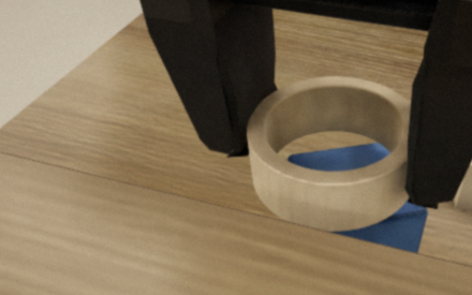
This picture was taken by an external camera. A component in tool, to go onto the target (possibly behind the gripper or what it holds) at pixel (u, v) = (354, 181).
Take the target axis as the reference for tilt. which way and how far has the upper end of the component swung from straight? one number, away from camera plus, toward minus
-2°
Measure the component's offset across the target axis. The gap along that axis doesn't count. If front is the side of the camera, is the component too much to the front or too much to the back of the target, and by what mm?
Too much to the front, 1.0 mm.
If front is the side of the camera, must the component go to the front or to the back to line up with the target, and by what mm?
To the back, 1.0 mm.
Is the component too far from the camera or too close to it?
Too close to the camera, by 1.0 mm.
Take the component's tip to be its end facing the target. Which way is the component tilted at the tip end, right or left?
Right
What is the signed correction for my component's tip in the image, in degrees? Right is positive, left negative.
-4°
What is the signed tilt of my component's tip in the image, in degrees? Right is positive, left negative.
4°
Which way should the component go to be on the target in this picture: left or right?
right
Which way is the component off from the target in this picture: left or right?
left
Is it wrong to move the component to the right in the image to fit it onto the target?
No
